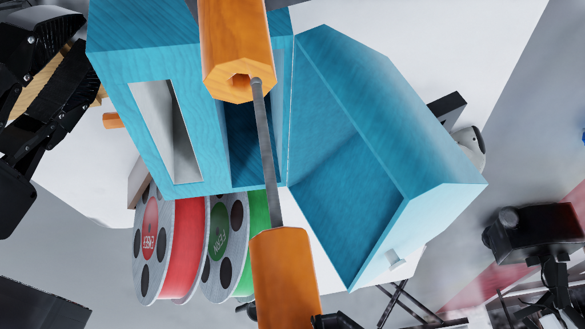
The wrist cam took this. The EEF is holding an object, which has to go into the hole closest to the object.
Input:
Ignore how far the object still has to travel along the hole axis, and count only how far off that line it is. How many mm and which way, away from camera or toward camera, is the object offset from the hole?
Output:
11 mm toward the camera.

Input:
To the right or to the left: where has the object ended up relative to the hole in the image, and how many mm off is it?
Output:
To the right, 5 mm
